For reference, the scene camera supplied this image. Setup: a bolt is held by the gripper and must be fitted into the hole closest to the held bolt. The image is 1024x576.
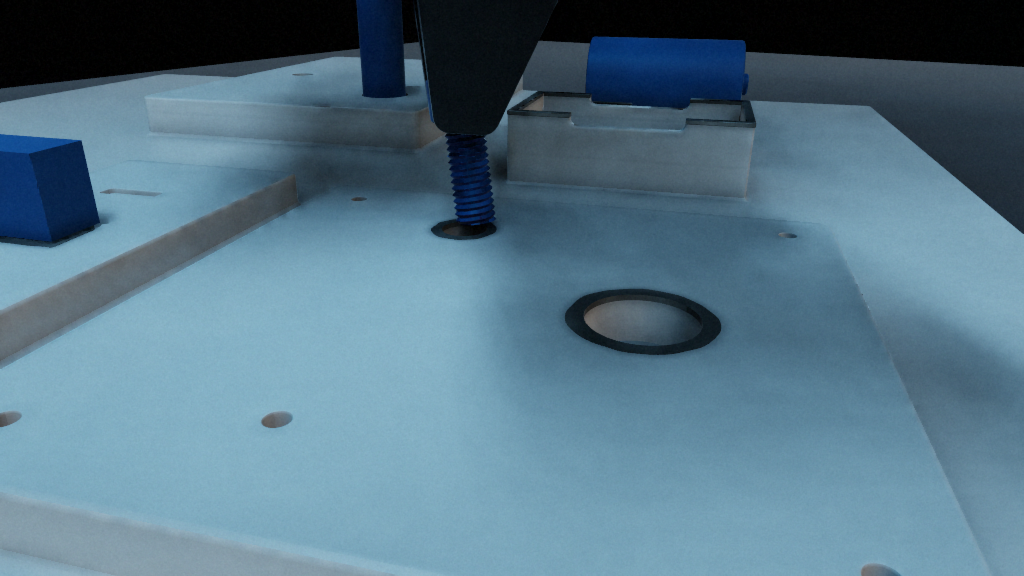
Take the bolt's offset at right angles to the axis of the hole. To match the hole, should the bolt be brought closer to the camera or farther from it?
Closer
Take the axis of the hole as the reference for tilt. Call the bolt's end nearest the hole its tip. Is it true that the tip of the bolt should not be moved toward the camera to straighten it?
Yes
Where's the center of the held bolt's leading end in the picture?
(476, 221)
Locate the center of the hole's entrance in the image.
(464, 228)
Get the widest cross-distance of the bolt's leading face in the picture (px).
40
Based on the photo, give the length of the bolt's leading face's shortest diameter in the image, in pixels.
8
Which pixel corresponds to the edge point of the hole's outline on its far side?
(464, 221)
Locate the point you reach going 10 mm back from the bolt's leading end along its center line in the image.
(469, 170)
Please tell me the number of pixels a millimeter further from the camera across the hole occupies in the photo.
1.6
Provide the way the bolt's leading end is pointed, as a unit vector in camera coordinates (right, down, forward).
[0.11, 0.95, 0.30]
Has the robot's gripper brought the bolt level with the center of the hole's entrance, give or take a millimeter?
yes
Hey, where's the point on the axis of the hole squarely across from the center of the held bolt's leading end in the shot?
(464, 224)
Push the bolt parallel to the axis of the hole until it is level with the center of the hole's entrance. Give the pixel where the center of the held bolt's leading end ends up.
(476, 225)
